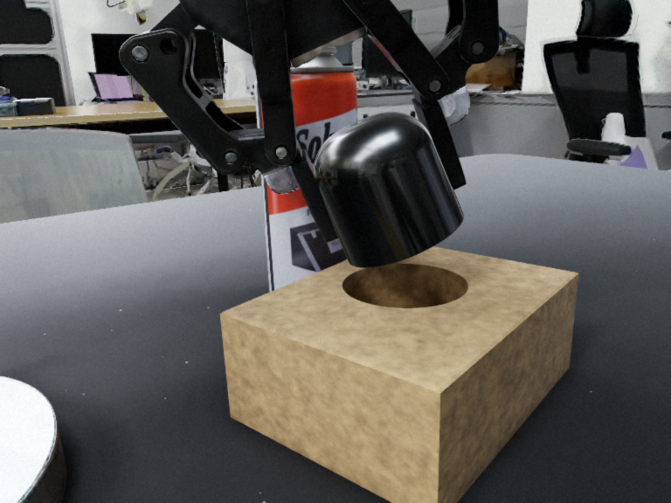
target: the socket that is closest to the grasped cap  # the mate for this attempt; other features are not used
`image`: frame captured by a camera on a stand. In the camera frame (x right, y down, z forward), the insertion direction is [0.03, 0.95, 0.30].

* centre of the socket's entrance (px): [404, 283]
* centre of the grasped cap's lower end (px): [404, 236]
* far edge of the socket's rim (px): [404, 263]
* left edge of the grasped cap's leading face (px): [348, 257]
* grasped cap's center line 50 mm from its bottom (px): [358, 128]
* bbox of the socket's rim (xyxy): [342, 263, 468, 308]
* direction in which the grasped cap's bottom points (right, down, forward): [0.41, 0.87, 0.29]
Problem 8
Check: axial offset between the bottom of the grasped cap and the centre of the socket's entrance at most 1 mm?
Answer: no
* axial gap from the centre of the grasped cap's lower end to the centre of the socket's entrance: 21.7 mm
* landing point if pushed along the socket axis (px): [404, 284]
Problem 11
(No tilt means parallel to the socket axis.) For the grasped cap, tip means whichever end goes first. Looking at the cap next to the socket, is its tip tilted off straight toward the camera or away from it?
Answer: Its tip is tilted off away from the camera.
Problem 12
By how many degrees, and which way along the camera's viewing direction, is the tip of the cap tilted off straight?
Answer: 3.8° away from the camera
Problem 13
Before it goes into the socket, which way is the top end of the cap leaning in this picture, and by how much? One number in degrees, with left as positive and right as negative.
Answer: 21.8°
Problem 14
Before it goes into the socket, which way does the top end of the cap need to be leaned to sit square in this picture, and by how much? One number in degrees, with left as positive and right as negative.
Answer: -21.8°
